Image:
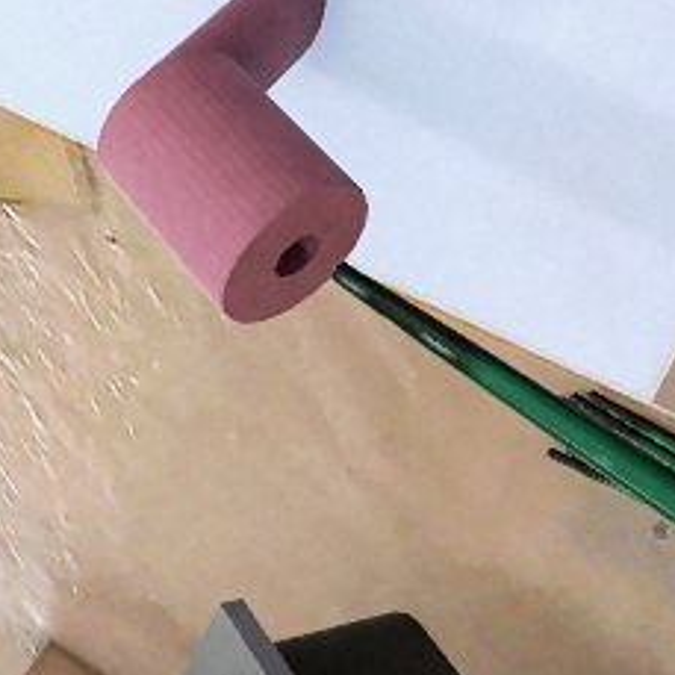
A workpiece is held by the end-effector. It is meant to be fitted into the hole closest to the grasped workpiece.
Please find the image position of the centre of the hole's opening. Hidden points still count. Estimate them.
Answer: [298, 255]
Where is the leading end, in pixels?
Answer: [333, 267]
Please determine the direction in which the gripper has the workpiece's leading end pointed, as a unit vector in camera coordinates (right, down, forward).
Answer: [-0.82, -0.49, 0.30]
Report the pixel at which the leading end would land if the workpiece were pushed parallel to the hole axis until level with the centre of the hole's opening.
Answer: [305, 237]
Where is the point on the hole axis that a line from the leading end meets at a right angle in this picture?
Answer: [325, 285]
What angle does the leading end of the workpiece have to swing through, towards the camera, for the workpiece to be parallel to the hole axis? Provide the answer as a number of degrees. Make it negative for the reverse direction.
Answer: -6
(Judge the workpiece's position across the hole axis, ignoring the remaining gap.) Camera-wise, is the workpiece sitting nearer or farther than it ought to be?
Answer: nearer
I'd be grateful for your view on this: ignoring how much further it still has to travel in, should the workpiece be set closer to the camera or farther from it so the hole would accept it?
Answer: farther
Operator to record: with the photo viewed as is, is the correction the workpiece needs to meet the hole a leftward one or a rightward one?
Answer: Leftward
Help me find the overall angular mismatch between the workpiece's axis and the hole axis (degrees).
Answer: 14°
